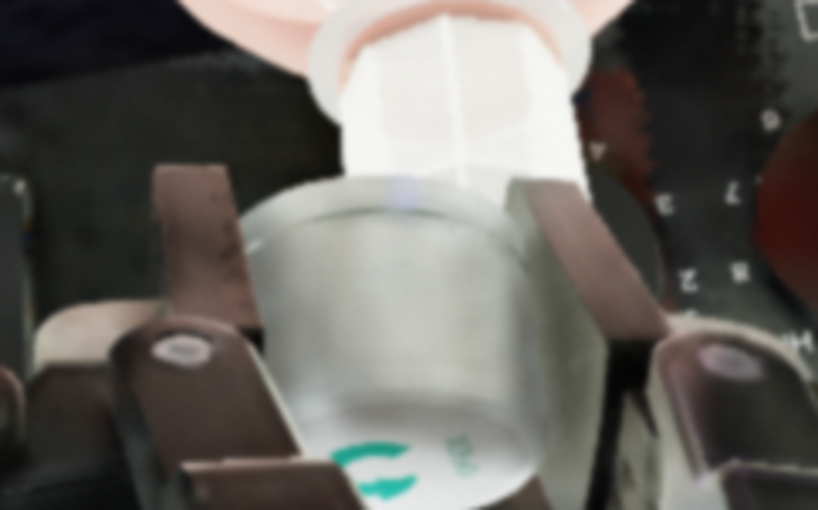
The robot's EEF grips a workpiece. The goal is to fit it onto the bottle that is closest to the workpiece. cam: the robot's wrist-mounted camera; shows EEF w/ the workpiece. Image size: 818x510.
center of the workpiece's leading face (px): [367, 257]
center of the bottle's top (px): [468, 225]
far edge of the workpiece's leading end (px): [380, 331]
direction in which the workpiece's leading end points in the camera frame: [-0.02, -0.79, 0.61]
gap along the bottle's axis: 9.1 mm
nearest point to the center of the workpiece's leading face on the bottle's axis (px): [478, 296]
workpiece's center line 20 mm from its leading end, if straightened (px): [384, 435]
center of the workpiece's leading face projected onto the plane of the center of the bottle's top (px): [361, 184]

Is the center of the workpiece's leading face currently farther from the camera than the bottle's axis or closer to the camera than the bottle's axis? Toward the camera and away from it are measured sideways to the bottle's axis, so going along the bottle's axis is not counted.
closer

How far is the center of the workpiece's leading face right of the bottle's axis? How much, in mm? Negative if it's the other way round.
-10.9

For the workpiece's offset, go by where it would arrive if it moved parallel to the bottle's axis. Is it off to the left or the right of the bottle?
left

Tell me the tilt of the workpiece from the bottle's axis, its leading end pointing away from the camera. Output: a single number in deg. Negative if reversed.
-1

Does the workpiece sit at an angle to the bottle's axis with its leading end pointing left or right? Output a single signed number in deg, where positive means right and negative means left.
-1

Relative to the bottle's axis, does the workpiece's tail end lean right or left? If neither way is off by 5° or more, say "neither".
neither
